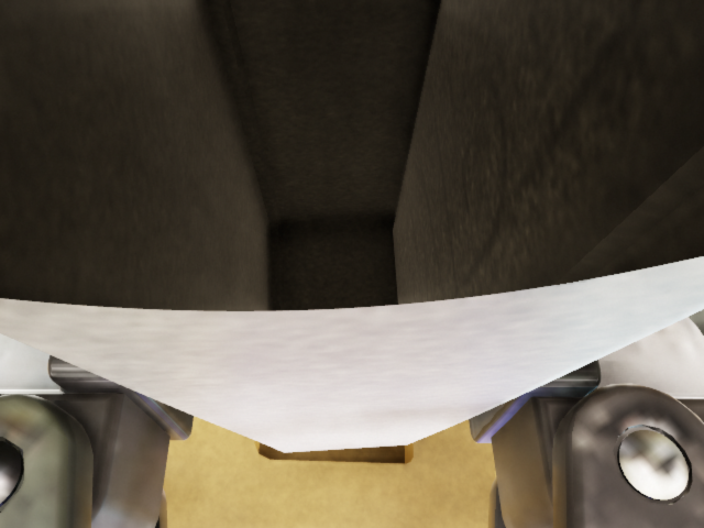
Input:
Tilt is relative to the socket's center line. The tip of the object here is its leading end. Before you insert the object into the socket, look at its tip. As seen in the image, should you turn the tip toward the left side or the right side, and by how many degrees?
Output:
The left side, 2 degrees
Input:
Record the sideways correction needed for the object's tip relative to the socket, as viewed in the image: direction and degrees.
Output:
Left, 2°
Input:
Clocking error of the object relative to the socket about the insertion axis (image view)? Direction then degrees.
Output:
CCW 5 deg
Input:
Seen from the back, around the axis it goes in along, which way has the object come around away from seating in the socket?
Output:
Counterclockwise
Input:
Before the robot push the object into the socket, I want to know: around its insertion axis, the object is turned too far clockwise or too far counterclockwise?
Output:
Too far counterclockwise
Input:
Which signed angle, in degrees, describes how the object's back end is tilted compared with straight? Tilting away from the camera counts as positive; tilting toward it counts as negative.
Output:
-9°
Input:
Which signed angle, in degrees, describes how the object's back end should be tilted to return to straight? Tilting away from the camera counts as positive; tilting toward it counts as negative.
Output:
+9°
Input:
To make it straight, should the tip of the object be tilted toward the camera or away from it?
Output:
The tip should be tilted 9° toward the camera.
